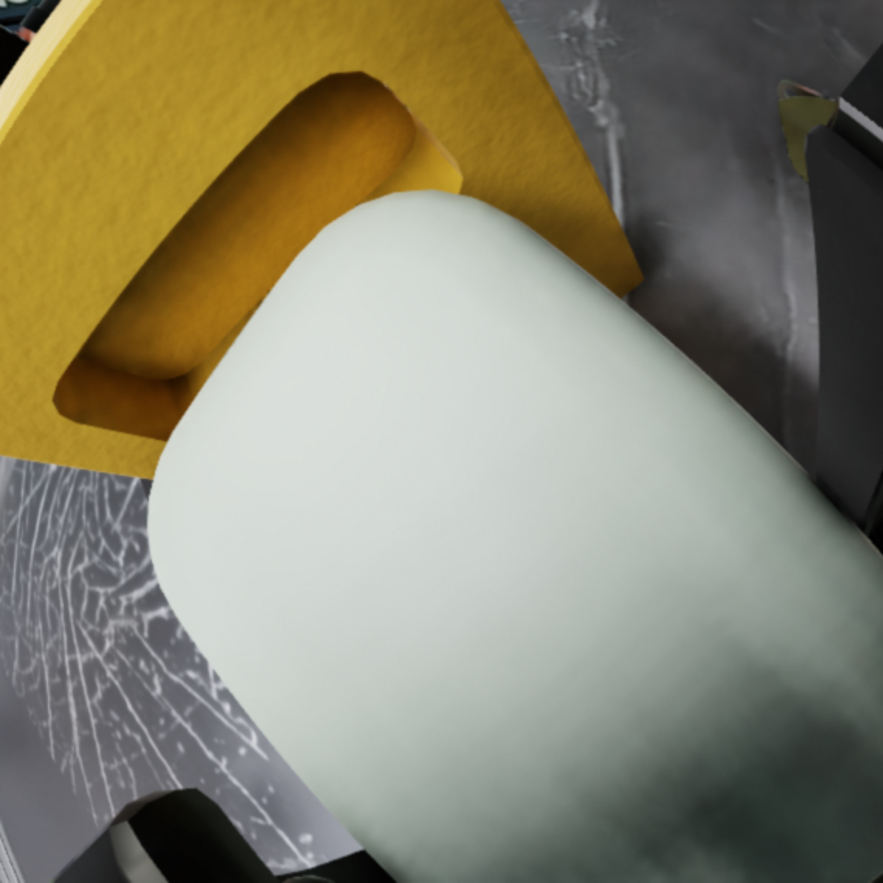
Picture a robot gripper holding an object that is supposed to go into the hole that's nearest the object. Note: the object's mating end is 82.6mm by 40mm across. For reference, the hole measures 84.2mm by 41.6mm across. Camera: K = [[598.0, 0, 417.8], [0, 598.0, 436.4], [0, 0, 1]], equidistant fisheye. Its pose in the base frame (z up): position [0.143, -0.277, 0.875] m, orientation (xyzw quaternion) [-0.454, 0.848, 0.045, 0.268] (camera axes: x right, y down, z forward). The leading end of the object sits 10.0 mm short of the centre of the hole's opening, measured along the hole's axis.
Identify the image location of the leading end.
[283, 356]
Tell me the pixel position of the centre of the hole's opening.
[246, 293]
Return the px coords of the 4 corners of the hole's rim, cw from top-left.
[348, 46], [479, 186], [197, 447], [36, 414]
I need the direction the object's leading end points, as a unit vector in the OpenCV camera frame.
[-0.66, -0.68, 0.31]
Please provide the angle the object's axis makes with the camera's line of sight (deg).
57
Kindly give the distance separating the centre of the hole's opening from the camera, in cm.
10.8 cm
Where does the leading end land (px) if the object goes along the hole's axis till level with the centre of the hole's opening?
[266, 318]
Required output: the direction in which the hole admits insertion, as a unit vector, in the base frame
[1.00, 0.00, 0.00]
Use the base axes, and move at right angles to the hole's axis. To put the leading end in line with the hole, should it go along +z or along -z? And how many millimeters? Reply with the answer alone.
8.1 mm +z
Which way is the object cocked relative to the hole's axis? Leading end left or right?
left
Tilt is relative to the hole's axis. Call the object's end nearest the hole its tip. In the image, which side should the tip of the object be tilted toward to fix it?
Right
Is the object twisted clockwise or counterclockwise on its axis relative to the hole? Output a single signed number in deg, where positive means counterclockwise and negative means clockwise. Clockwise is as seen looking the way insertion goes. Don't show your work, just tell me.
-1
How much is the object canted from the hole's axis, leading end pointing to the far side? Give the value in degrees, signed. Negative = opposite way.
-3
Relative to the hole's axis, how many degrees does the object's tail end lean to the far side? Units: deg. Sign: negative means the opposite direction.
+3
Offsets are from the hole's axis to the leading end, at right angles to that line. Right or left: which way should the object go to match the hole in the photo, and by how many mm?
Left, 1.5 mm
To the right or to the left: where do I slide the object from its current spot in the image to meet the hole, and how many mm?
To the left, 1.5 mm
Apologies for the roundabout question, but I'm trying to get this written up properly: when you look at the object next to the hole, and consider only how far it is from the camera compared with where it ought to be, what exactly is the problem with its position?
It's too far from the camera
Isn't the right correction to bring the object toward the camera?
Yes
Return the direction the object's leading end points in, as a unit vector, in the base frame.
[0.96, 0.20, 0.18]
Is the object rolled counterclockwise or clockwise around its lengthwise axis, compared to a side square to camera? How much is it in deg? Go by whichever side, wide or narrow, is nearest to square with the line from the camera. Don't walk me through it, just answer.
19° counterclockwise
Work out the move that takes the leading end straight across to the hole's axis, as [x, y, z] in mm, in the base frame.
[0.0, -3.0, 8.1]
